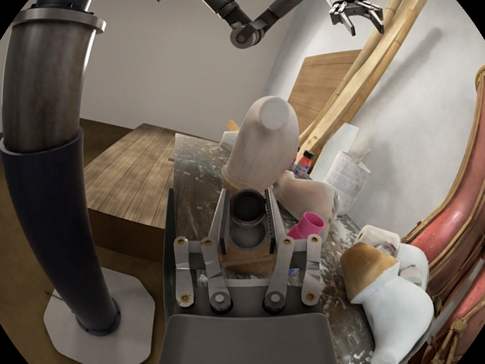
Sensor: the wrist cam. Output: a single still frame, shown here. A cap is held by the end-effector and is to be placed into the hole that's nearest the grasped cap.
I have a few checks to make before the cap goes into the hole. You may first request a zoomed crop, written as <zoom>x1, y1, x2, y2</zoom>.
<zoom>200, 160, 310, 270</zoom>
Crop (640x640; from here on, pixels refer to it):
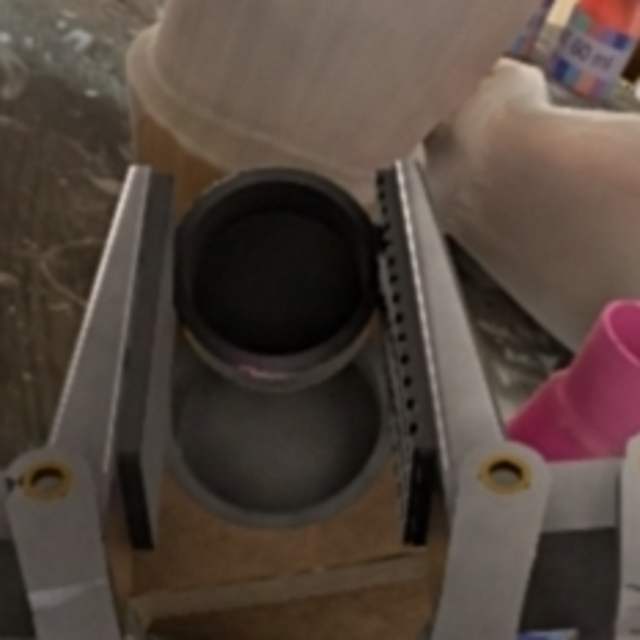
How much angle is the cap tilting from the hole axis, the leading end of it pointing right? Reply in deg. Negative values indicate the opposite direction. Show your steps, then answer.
Leading end at [277, 295]
10 mm back along its center line: [276, 279]
If it were straight, that would be at [273, 271]
The difference has a component of 1.7 px right
At about 5.9 px/mm, that's 1.7 / 5.9 = 0.3 mm
Its back end leans asin(0.3 / 10) = 2° that way, so its leading end points left
So: -2
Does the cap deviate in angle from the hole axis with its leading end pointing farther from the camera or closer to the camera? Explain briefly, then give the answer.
If it were straight, the cap would be seen about 24° from end-on
It's seen about 16° from end-on
Its back end leans 24 - 16 = 8° closer to the camera, so its leading end points farther from the camera
So: farther
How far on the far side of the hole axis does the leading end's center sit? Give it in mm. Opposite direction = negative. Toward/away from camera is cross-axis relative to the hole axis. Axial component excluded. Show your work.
Leading end at [277, 295], hole at [276, 410]
Gap along the axis ≈ 8.0 mm
Pushed straight in, it lands at [280, 313]
Its miss has a component of 94.2 px farther from the camera
Scale that way ≈ 5.15 px/mm
Offset = 94.2 / 5.15 = 18.3 mm
So: 18.3
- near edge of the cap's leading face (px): [295, 390]
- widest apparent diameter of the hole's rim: 212 px
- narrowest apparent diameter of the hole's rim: 199 px
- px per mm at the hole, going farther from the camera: 5.3
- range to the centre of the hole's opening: 20.1 cm
